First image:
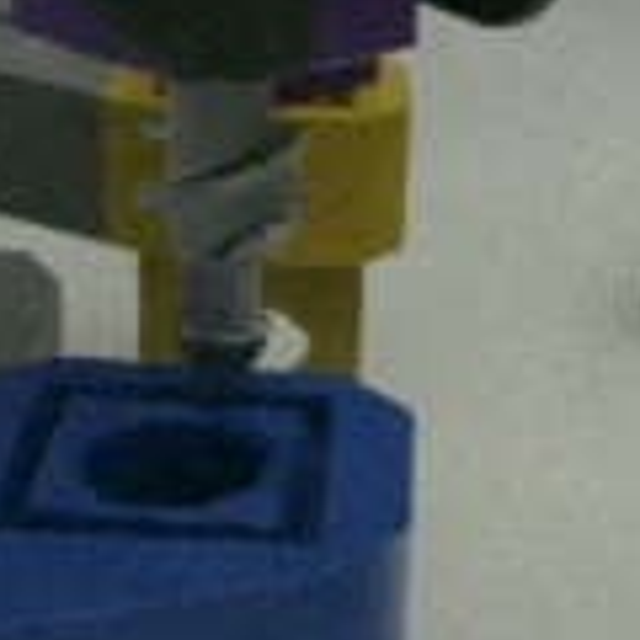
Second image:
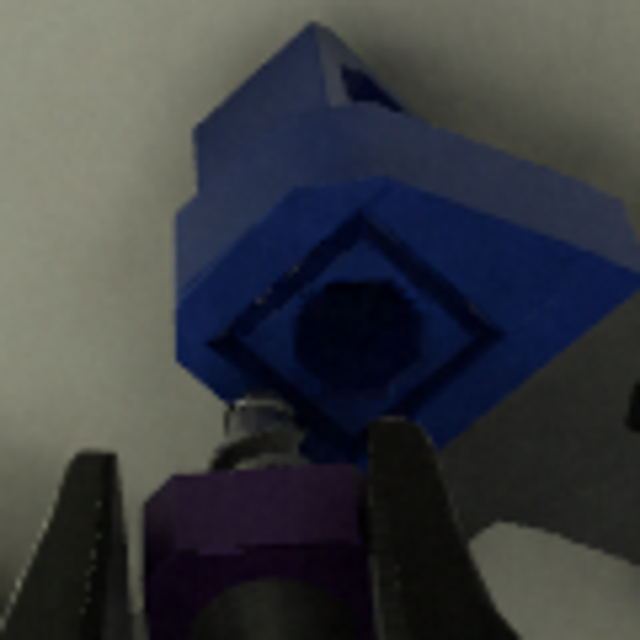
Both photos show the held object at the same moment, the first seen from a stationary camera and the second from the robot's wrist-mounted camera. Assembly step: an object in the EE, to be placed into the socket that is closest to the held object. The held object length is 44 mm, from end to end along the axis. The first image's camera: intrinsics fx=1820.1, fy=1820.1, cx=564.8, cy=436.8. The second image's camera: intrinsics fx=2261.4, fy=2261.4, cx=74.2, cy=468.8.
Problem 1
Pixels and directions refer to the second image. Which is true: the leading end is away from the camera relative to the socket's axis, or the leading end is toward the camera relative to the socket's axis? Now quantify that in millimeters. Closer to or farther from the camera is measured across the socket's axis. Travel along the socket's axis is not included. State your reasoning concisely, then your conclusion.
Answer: The second image: leading end at x=259, y=408, socket at x=358, y=340
The first image: leading end at x=222, y=359, socket at x=170, y=454
Let g be the gap along the axis, d the offset away from the second image's camera, and s the offset to the right in the second image
s ≈ -10.2 mm
In the second image it looks 4.8 mm out along the axis: 0.53 g + 0.85 d + 0.04 s = 4.8
In the first image it looks 6.7 mm out along the axis: 0.88 g + 0.34 d - 0.34 s = 6.7
Solving: g = 1.7 mm, d = 5.1 mm
=> 5.1 mm away

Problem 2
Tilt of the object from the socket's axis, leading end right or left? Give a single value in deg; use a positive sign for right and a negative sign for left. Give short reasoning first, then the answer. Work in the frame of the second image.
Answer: Leading end at x=259, y=408
30 mm back along its center line: x=271, y=612
If it were straight, that would be at x=277, y=600
The difference has a component of 6.9 px left
At about 11.78 px/mm, that's 6.9 / 11.78 = 0.6 mm
Its back end leans asin(0.6 / 30) = 1° that way, so its leading end points right
=> +1

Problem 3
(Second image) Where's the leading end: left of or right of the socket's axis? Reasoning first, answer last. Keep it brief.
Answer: Leading end at x=259, y=408, socket at x=358, y=340
Gap along the axis ≈ 1.7 mm
Pushed straight in, it lands at x=258, y=398
Its miss has a component of 107.0 px left
Scale that way ≈ 10.52 px/mm
Offset = 107.0 / 10.52 = 10.2 mm
=> left
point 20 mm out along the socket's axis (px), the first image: x=167, y=165
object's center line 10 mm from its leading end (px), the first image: x=221, y=225
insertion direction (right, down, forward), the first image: [-0.09, 0.88, 0.47]
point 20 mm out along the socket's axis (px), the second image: x=378, y=459
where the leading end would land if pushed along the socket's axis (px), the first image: x=222, y=381

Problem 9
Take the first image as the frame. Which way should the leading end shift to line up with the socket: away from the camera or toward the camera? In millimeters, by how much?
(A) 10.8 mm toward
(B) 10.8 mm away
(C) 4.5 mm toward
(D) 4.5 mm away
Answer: A
